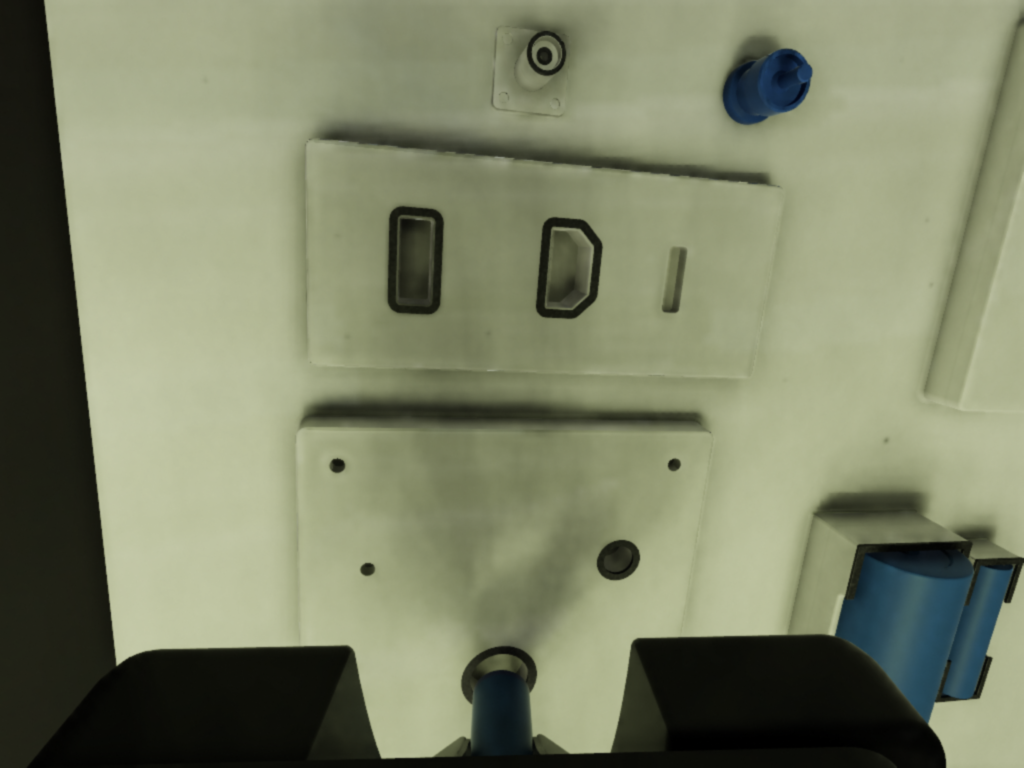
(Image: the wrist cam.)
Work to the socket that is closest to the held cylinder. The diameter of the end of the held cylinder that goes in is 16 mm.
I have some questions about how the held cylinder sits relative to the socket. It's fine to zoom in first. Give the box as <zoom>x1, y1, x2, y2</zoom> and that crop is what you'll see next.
<zoom>420, 618, 570, 768</zoom>
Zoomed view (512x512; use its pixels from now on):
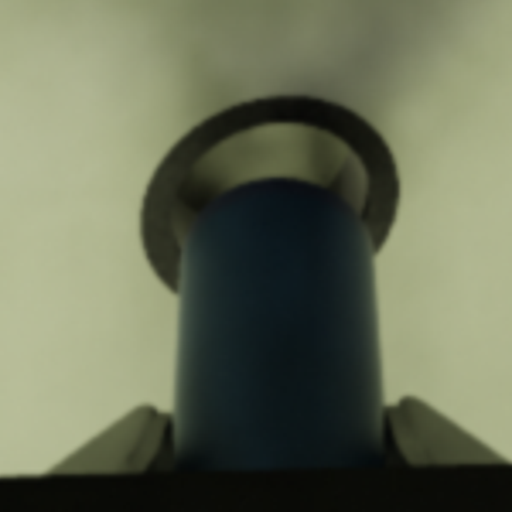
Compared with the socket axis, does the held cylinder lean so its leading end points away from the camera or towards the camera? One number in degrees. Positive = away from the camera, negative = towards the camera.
+4.7
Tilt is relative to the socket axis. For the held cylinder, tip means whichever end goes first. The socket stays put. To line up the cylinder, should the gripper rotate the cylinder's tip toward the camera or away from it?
Rotate the tip 4.7° toward the camera.
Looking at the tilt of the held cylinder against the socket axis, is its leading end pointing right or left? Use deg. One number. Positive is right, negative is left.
+8.4
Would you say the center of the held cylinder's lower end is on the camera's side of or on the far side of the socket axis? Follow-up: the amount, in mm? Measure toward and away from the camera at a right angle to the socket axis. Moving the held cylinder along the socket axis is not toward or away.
0 mm
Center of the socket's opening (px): x=271, y=209
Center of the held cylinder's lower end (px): x=277, y=257
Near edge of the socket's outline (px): x=253, y=126
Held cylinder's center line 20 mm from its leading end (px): x=278, y=456
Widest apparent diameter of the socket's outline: 204 px
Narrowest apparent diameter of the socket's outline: 163 px
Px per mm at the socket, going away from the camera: 9.6
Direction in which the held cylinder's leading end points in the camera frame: [-0.02, -0.20, 0.98]
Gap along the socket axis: 5 mm
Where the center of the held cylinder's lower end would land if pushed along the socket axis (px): x=268, y=213
